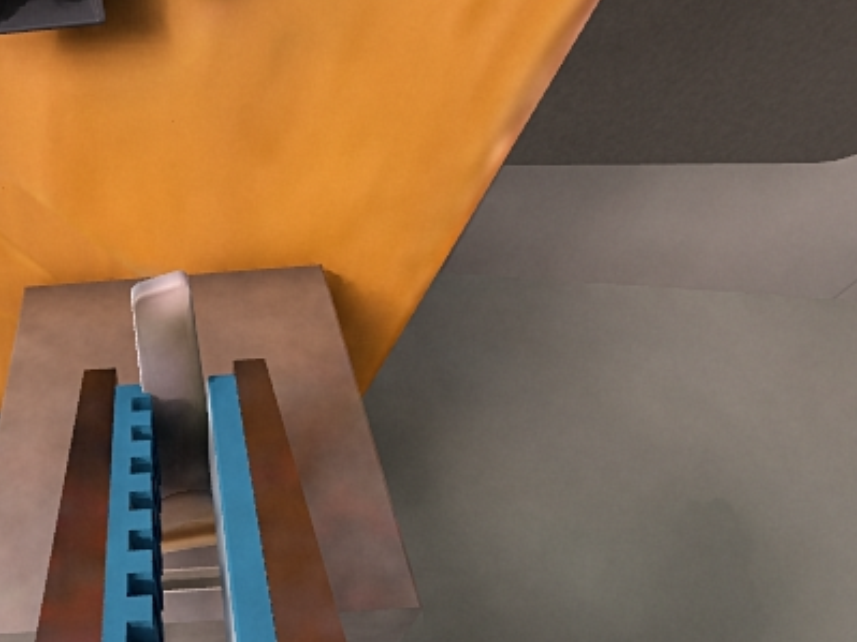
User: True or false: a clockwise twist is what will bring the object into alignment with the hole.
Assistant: True
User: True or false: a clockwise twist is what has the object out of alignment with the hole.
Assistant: False
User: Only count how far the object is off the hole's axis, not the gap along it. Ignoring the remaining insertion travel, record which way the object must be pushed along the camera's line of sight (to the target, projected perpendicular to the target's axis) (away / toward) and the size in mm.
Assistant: Toward, 5.3 mm
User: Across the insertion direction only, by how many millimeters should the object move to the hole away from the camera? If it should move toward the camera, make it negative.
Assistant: -5.3 mm
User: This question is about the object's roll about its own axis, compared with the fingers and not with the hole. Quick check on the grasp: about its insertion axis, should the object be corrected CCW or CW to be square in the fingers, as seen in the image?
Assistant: CW
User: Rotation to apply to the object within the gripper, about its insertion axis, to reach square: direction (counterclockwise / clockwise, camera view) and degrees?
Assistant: clockwise, 6.3°
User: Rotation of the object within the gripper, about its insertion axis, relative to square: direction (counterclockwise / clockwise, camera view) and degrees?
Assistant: counterclockwise, 6.3°
